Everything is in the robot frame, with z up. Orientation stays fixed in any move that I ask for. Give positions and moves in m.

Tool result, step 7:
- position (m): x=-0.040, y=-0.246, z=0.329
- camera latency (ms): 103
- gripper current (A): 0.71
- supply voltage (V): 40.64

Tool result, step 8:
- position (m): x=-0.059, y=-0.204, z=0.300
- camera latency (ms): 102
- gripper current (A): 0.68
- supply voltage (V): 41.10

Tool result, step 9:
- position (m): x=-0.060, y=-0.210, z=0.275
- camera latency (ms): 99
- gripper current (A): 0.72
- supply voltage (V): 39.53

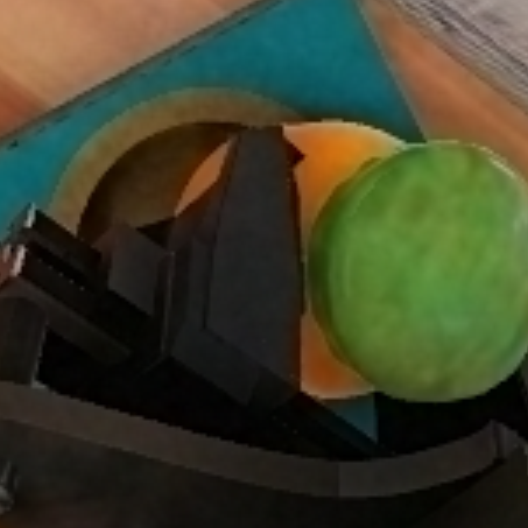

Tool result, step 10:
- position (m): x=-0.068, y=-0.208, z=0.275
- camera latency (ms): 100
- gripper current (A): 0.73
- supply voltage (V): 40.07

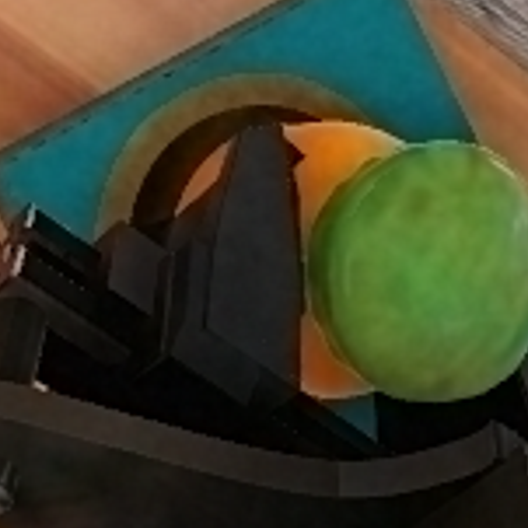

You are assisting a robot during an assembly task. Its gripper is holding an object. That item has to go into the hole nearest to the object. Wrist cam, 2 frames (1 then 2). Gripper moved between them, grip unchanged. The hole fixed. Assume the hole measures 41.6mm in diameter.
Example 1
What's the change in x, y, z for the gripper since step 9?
x=-0.008, y=0.002, z=0.000
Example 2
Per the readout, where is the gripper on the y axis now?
-0.208 m
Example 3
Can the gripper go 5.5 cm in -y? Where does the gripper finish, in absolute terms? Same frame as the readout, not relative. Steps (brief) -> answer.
Now at x=-0.068, y=-0.208, z=0.275
Move by x=0.000, y=-0.055, z=0.000
x: -0.068 + 0.000 = -0.068
y: -0.208 - 0.055 = -0.263
z: 0.275 + 0.000 = 0.275
=> x=-0.068, y=-0.263, z=0.275
